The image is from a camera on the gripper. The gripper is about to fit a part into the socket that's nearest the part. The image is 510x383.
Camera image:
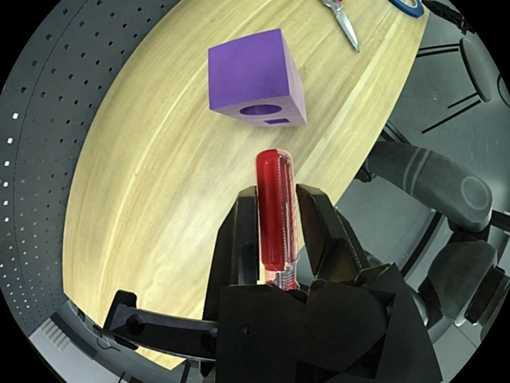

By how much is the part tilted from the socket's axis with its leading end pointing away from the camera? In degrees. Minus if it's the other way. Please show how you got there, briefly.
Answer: If it were straight, the part would be seen about 89° from end-on
It's seen about 71° from end-on
Its tail end leans 89 - 71 = 18° towards the camera, so its leading end points away from the camera
Answer: 18
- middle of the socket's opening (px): (260, 110)
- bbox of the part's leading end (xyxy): [256, 147, 288, 157]
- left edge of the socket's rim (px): (239, 112)
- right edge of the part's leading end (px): (288, 151)
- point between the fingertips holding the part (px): (274, 188)
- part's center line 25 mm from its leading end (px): (275, 195)
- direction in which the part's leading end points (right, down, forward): [-0.06, -0.99, 0.12]
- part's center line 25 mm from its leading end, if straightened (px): (275, 194)
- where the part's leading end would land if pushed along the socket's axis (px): (269, 111)
